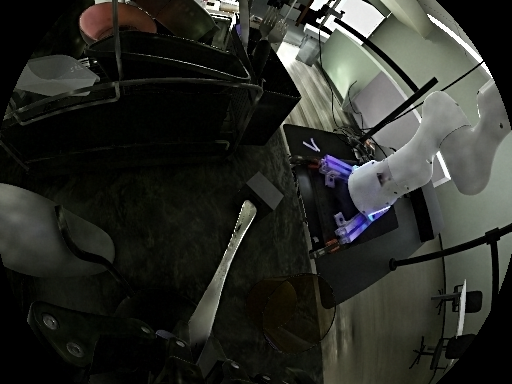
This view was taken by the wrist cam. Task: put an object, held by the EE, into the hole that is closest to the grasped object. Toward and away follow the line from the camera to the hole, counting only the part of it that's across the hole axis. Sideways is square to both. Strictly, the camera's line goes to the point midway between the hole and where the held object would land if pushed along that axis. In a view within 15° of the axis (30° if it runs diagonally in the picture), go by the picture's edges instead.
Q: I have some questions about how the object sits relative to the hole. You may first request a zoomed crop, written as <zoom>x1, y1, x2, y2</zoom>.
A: <zoom>180, 170, 280, 270</zoom>
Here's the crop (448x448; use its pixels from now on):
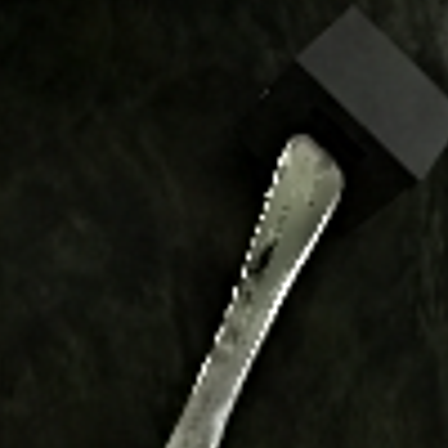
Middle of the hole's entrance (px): (338, 134)
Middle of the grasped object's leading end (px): (321, 150)
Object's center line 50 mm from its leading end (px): (272, 263)
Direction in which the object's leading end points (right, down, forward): [0.22, -0.50, 0.84]
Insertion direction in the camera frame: [0.47, -0.51, 0.72]
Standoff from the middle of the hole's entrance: 12.5 mm
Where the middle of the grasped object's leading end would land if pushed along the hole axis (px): (341, 127)

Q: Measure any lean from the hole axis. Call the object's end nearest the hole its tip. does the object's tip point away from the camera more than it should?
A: yes

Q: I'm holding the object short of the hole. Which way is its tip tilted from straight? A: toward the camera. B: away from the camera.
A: B

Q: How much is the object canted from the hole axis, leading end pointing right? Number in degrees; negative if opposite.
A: -10.9

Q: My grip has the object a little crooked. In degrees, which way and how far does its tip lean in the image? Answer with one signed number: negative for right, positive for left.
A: 10.9°

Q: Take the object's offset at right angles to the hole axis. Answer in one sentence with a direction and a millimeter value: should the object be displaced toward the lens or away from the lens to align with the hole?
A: It should be displaced 3.1 mm away from the lens.

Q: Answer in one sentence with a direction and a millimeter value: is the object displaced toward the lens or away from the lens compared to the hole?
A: It is displaced 3.1 mm toward the lens.
